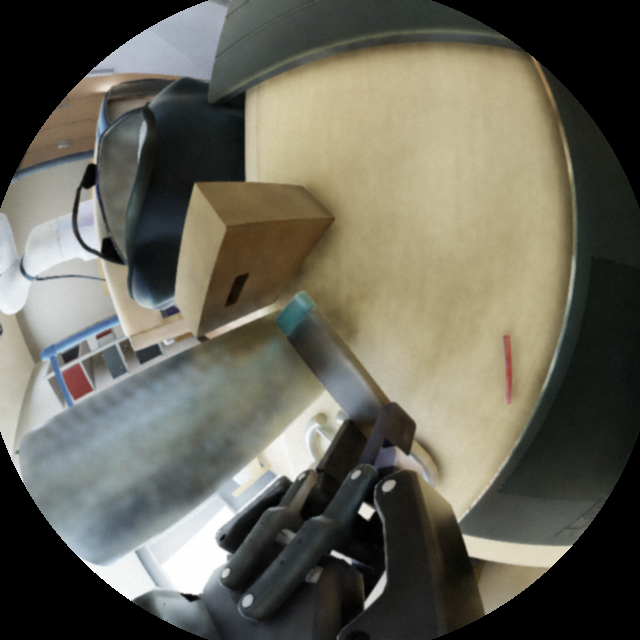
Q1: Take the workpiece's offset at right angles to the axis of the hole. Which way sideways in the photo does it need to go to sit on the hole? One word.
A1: left
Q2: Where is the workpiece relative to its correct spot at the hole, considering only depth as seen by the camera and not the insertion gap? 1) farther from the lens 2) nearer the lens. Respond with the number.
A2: 1
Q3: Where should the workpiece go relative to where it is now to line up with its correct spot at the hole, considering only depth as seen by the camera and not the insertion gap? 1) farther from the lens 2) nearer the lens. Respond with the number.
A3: 2
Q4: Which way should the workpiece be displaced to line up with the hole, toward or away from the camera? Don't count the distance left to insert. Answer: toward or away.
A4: toward
